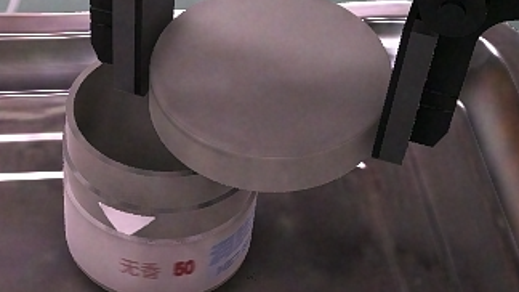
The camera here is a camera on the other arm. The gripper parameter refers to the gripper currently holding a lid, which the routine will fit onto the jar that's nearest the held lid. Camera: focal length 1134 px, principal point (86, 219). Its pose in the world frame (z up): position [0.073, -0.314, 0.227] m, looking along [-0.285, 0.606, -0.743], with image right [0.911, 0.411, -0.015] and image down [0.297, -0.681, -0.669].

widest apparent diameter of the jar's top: 199 px
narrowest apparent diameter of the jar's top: 133 px
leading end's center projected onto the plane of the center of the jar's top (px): (264, 117)
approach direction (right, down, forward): [0.01, 0.67, 0.74]
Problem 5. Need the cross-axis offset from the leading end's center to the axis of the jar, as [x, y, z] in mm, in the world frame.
[-22.6, -5.7, 0.0]
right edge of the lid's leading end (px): (385, 110)
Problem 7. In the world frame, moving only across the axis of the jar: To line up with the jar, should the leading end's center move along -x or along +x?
-x
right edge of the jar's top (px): (263, 115)
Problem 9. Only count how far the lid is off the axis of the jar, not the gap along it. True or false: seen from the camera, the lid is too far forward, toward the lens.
True
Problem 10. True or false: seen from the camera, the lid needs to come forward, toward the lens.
False
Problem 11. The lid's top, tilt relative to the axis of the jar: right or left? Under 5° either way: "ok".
ok
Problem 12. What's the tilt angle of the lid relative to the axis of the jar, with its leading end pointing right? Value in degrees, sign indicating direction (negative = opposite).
1
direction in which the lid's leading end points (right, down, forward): [0.04, 0.61, 0.79]
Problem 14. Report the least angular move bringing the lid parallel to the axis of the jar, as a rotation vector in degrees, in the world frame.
[-4, 0, 0]
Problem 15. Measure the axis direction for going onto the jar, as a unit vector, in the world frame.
[0.00, 0.00, -1.00]
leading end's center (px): (266, 102)
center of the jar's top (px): (163, 106)
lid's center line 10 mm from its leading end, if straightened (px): (270, 68)
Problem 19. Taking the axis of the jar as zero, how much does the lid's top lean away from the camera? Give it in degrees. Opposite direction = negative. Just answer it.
-4
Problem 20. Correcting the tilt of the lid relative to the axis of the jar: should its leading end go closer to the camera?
yes
